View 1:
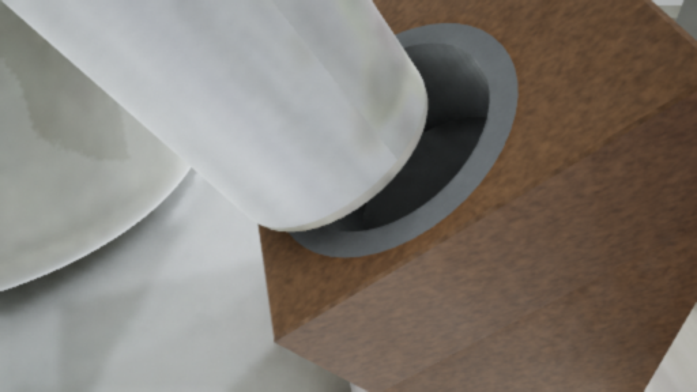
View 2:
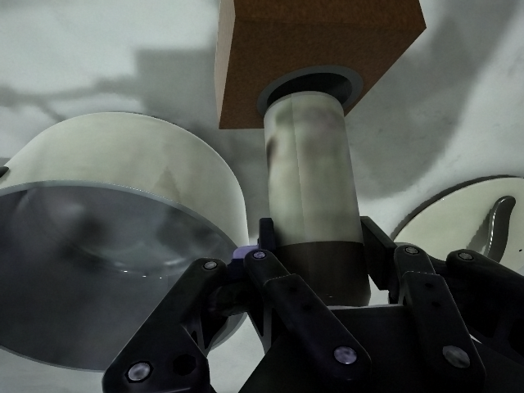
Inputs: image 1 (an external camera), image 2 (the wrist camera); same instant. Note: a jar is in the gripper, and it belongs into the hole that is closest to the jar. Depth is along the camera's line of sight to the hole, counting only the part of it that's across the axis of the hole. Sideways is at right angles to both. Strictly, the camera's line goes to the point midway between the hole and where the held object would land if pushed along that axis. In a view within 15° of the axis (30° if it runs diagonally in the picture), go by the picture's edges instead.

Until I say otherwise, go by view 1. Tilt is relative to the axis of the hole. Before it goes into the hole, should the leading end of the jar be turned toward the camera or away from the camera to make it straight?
away
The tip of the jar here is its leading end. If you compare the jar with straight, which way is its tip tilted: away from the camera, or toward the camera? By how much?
Toward the camera, 4.3 degrees
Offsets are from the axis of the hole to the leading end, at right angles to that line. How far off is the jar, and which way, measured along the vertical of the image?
9.8 mm toward the bottom
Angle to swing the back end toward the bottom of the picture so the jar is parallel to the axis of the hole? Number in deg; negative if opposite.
4.8
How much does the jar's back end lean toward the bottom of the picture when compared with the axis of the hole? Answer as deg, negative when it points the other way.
-4.8
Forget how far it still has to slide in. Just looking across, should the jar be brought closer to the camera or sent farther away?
closer
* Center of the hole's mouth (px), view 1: x=383, y=132
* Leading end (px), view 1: x=336, y=149
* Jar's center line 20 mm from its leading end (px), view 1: x=281, y=85
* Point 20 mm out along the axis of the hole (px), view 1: x=329, y=74
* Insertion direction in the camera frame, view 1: [0.57, 0.49, 0.66]
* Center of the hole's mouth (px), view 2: x=308, y=99
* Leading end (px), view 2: x=302, y=113
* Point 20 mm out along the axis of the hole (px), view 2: x=314, y=131
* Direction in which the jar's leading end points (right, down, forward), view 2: [-0.03, -0.95, 0.30]
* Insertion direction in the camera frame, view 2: [-0.12, -0.97, 0.23]
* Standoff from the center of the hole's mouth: 3.0 mm
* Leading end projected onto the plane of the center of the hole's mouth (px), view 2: x=301, y=108
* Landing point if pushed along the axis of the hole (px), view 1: x=344, y=156
